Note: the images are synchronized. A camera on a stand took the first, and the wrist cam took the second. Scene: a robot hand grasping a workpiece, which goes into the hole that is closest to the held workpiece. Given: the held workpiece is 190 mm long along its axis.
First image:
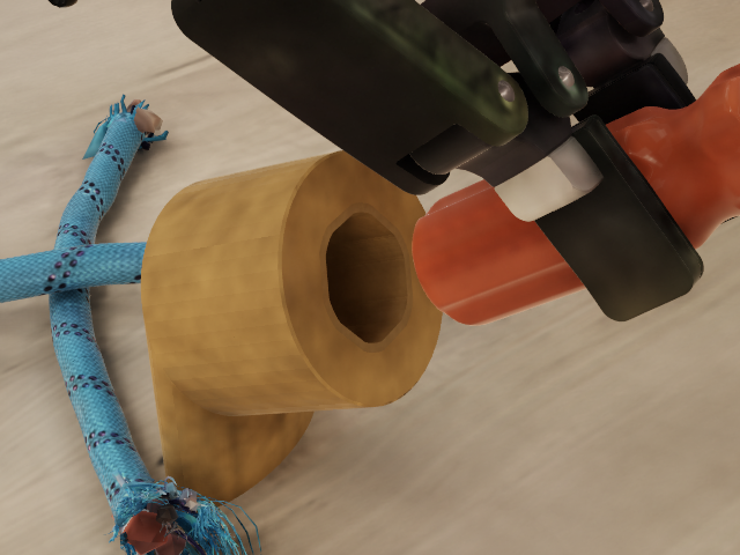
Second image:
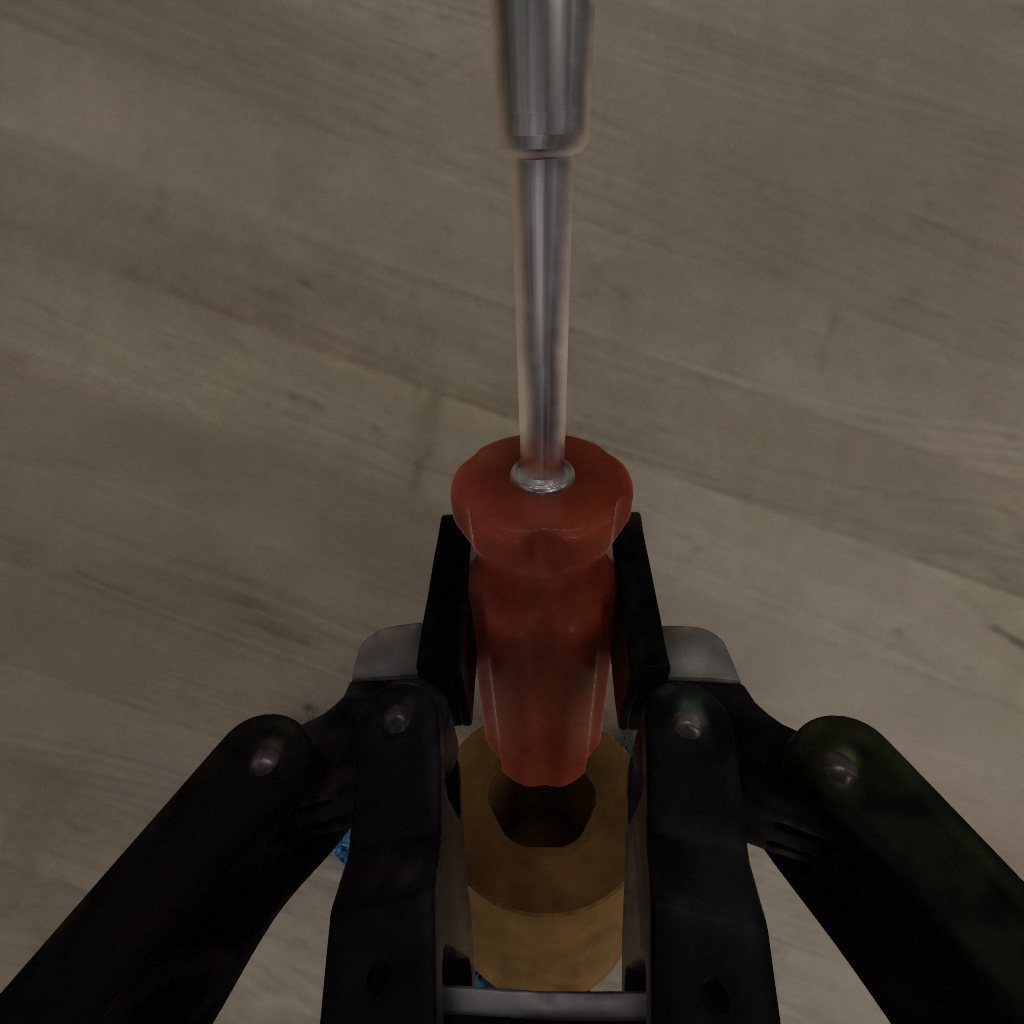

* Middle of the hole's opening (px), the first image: (367, 277)
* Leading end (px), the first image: (449, 267)
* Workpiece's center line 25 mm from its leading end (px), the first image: (534, 232)
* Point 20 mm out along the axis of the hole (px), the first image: (436, 268)
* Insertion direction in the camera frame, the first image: [-0.77, 0.11, 0.63]
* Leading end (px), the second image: (543, 737)
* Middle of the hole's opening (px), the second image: (541, 793)
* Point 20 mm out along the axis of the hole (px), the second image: (542, 746)
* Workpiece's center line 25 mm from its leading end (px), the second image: (542, 684)
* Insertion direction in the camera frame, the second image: [0.02, 0.89, 0.46]
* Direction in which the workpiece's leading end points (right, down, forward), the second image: [0.04, 0.77, 0.63]
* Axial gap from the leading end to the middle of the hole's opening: 23.6 mm
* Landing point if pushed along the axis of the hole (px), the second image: (542, 793)
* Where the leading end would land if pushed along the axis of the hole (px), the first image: (368, 278)
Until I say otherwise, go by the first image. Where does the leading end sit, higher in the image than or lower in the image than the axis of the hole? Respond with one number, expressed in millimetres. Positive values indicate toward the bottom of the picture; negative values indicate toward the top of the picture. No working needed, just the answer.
0.2
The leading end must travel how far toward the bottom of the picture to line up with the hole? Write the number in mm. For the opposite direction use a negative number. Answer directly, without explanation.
-0.2
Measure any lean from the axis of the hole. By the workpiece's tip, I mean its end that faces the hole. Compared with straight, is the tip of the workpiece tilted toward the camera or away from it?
The tip is tilted 4° away from the camera.
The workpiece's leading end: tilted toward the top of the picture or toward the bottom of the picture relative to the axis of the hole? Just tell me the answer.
Down
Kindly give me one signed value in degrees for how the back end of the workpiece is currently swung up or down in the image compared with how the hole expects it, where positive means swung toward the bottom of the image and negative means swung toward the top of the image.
-11°
